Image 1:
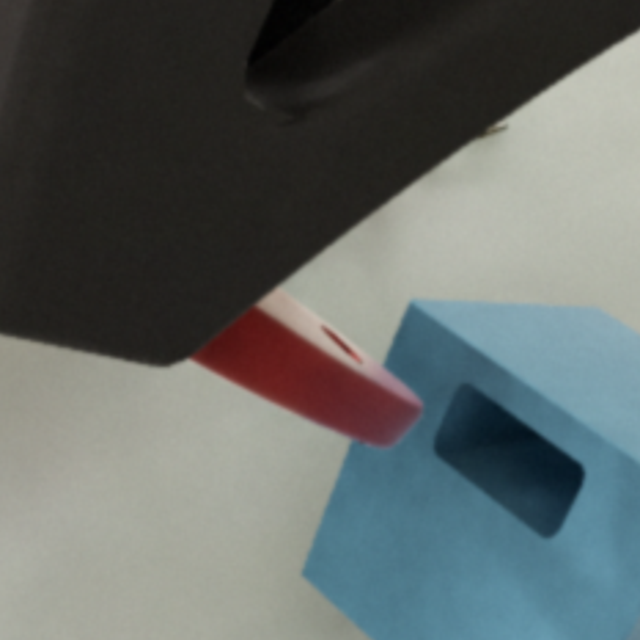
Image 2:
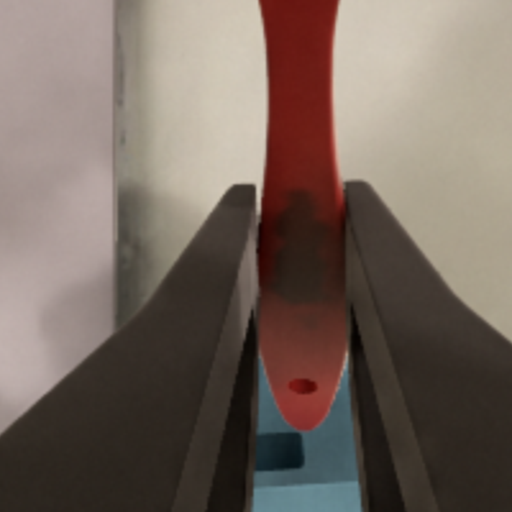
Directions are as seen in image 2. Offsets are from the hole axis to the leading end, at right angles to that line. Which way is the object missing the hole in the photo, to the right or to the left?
It's missing it to the right.
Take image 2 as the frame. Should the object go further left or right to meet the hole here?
left
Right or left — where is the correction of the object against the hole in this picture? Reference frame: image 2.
Left
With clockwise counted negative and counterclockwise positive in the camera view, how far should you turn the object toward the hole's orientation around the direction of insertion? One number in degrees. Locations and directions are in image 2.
+7.2°
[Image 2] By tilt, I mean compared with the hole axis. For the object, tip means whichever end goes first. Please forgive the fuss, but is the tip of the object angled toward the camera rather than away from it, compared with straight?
No
